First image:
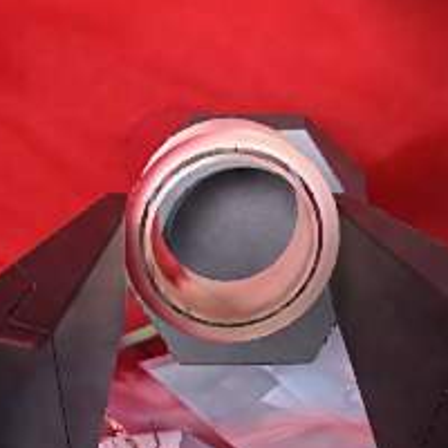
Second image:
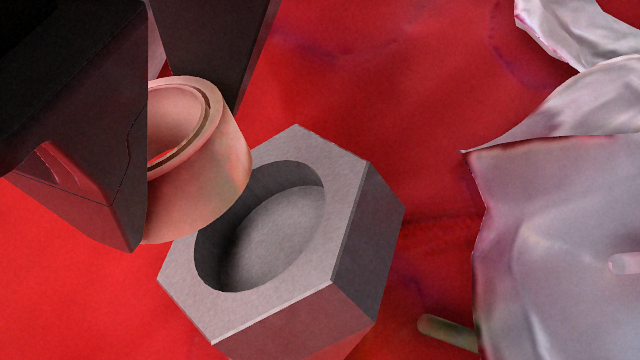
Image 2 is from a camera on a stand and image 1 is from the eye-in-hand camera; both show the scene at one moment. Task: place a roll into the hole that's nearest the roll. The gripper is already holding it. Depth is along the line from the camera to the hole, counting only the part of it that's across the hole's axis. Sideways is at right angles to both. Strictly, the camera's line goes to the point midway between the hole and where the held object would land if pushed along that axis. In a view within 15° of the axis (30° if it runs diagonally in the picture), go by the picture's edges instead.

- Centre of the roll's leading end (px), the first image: [228, 213]
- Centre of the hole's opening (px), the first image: [242, 251]
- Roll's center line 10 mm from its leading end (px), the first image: [230, 228]
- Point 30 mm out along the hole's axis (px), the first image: [229, 271]
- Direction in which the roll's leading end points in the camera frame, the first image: [0.04, -0.16, 0.99]
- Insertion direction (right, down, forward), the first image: [0.17, 0.04, 0.98]
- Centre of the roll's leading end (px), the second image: [178, 184]
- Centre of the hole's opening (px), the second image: [256, 222]
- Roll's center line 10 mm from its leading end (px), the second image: [158, 154]
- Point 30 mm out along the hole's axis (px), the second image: [175, 146]
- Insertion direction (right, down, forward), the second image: [0.51, 0.57, 0.64]
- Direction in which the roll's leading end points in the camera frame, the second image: [0.29, 0.67, 0.68]
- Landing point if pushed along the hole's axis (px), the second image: [226, 227]
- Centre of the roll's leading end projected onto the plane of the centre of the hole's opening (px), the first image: [236, 209]
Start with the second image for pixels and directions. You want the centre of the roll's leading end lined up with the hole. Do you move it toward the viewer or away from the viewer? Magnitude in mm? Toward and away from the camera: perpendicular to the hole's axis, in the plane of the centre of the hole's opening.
7.5 mm toward
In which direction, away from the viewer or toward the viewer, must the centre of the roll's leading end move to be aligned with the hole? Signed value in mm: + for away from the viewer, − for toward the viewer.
-7.5
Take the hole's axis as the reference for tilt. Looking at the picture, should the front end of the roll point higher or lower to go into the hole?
higher
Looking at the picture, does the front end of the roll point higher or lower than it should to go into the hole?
lower
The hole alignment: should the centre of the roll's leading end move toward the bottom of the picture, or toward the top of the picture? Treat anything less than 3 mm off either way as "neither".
Up
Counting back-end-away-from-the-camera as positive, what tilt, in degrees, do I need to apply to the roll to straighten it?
6 degrees
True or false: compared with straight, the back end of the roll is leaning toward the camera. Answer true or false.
true
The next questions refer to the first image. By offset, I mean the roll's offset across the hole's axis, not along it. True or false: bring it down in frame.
True
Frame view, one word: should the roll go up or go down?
down
